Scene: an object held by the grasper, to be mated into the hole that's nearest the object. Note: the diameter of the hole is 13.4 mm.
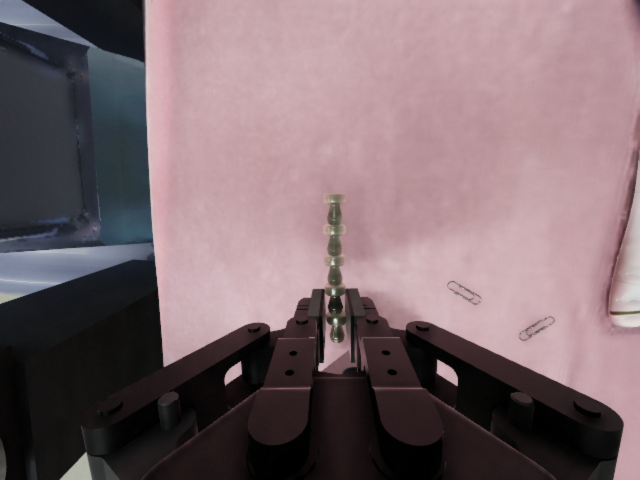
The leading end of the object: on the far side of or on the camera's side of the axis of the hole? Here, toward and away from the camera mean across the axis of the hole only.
Camera's side
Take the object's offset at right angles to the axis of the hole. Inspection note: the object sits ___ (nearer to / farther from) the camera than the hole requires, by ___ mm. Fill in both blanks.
Nearer to, 2 mm
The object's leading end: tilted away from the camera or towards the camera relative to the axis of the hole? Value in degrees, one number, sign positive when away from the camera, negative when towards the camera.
0
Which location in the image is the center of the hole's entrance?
(354, 374)
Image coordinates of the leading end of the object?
(337, 340)
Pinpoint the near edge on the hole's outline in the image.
(355, 381)
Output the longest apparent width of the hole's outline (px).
24
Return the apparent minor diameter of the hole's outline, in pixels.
14
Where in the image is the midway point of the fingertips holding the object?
(335, 310)
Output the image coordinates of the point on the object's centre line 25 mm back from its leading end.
(336, 297)
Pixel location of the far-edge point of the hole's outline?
(353, 367)
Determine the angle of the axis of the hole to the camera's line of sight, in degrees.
56
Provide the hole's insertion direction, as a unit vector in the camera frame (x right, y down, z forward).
[0.04, 0.99, 0.16]
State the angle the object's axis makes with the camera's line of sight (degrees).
61
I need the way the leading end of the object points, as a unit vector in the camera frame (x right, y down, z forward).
[0.03, 0.99, 0.16]
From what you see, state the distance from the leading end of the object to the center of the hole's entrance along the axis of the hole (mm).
22
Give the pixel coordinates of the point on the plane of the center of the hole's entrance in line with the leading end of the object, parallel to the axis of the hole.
(338, 376)
